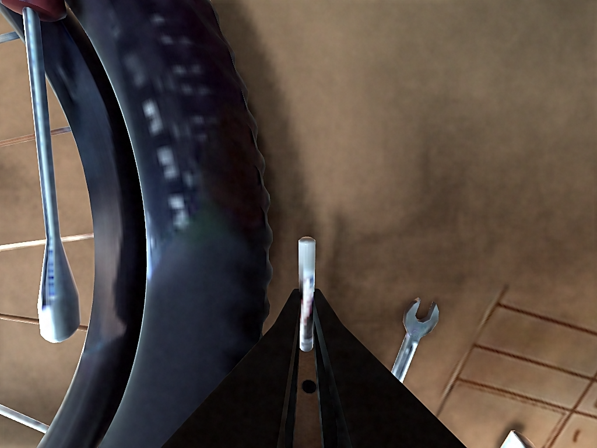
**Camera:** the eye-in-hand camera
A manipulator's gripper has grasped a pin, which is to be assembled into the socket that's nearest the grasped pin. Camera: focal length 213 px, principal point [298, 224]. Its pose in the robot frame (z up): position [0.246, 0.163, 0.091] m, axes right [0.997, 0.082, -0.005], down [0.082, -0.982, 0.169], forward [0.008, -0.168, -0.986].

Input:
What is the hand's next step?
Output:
Tilt the pin's rear end 2.8° right and 12.0° to the far side, pivoting on its leading end. Move the pin 3.3 mm right and 1.6 mm to the near side. Then push it straight in.
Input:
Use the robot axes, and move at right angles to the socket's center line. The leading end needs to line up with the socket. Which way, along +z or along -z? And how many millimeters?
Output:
1.9 mm +z
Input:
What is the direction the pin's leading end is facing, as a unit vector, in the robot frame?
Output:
[0.09, -0.98, -0.20]
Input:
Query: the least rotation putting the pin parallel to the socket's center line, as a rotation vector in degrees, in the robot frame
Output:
[-12, 0, -4]
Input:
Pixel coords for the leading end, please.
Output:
[306, 346]
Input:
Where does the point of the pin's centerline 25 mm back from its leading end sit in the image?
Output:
[306, 310]
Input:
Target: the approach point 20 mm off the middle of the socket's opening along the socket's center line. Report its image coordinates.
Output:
[311, 354]
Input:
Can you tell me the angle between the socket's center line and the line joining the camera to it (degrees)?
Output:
43.4
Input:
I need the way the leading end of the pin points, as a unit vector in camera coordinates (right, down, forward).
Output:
[0.01, 0.93, 0.36]
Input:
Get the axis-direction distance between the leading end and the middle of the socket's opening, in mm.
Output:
22.7
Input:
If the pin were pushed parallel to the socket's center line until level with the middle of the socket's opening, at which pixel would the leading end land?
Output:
[303, 382]
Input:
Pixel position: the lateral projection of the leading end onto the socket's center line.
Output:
[312, 349]
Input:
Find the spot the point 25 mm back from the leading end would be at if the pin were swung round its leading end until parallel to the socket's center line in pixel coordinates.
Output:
[309, 303]
